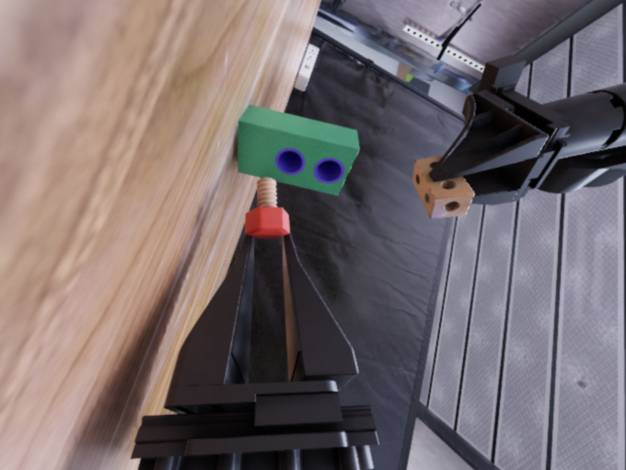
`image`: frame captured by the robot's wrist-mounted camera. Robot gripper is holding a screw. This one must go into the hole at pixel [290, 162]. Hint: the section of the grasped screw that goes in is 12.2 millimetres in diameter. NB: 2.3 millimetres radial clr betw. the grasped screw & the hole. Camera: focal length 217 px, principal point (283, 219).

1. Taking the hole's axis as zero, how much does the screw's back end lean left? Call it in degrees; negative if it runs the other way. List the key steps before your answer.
Leading end at (266, 181)
30 mm back along its center line: (267, 227)
If it were straight, that would be at (254, 215)
The difference has a component of 16.2 px right
At about 1.8 px/mm, that's 16.2 / 1.8 = 9.0 mm
Its back end leans asin(9.0 / 30) = 17° that way, so its leading end points left
Final answer: -17

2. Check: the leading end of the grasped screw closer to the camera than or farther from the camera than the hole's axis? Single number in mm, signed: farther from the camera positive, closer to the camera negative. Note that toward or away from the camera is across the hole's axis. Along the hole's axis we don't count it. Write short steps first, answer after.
Leading end at (266, 181), hole at (290, 162)
Gap along the axis ≈ 22.2 mm
Pushed straight in, it lands at (273, 162)
Its miss has a component of 5.1 px farther from the camera
Scale that way ≈ 1.24 px/mm
Offset = 5.1 / 1.24 = 4.1 mm
Final answer: +4.1

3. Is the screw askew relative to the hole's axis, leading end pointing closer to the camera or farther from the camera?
Closer

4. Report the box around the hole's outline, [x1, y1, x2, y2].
[278, 151, 302, 172]

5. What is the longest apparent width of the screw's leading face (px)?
19

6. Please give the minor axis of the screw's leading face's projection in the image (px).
9

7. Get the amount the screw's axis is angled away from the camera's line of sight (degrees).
62

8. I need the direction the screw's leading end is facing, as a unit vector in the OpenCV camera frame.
[-0.05, -0.95, 0.31]
